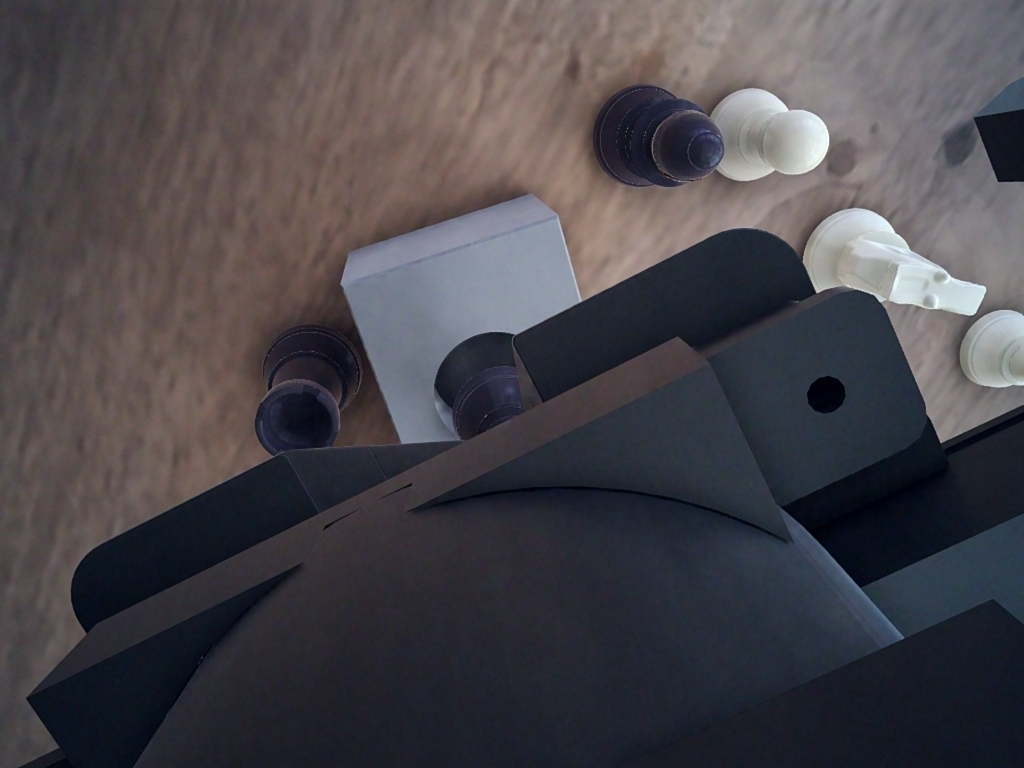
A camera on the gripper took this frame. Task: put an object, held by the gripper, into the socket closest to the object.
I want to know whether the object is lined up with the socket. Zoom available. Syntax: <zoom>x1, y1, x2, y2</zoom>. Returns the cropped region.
<zoom>400, 260, 670, 530</zoom>
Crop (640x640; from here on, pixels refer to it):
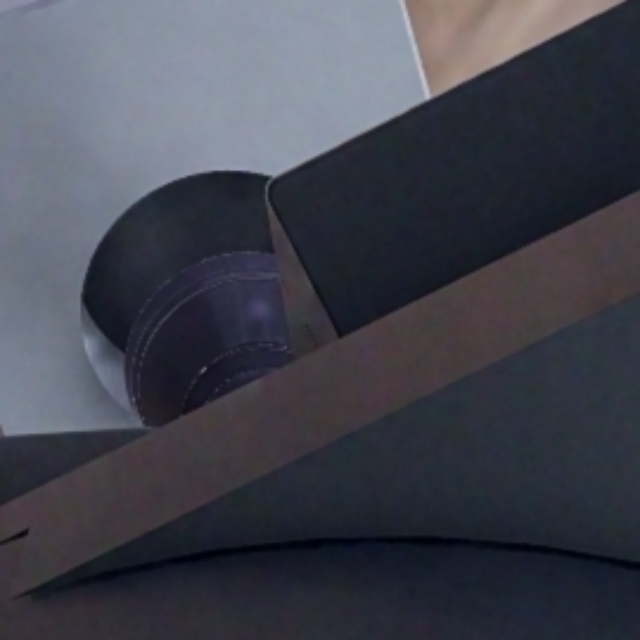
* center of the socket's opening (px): (224, 309)
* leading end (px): (244, 363)
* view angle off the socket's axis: 20°
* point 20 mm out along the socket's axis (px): (253, 397)
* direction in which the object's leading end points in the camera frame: [-0.13, -0.37, 0.92]
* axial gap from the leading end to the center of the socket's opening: 0.0031 m
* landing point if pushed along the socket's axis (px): (240, 350)

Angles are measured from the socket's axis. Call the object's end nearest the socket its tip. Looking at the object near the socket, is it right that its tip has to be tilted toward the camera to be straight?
No

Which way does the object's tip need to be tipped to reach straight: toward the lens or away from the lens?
Away from the lens, by 3°.

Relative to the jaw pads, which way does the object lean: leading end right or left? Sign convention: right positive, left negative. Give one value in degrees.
-2

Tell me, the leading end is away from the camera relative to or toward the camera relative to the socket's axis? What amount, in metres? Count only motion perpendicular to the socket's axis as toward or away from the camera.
away, 0.0040 m

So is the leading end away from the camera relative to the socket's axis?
yes
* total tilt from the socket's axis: 3°
